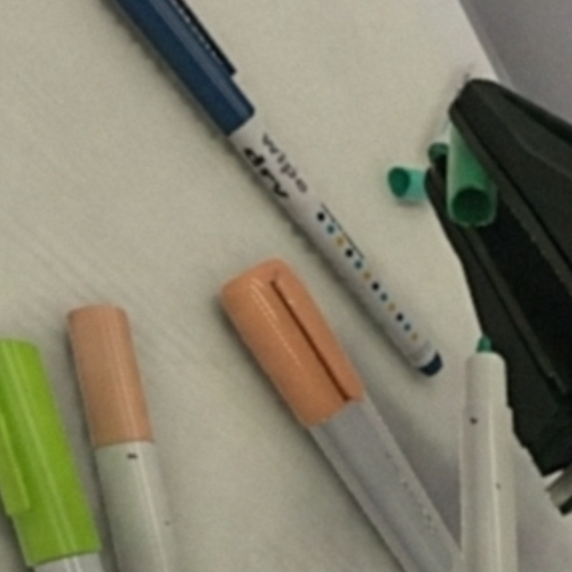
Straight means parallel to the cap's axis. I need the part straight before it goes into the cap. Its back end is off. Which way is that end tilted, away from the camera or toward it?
Away from the camera.
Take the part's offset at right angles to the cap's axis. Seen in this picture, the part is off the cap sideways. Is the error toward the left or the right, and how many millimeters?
Toward the right, 2.4 mm
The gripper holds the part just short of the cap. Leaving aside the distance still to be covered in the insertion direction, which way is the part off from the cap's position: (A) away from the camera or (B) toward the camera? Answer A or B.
A
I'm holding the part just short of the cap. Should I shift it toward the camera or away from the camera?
I should shift it toward the camera.
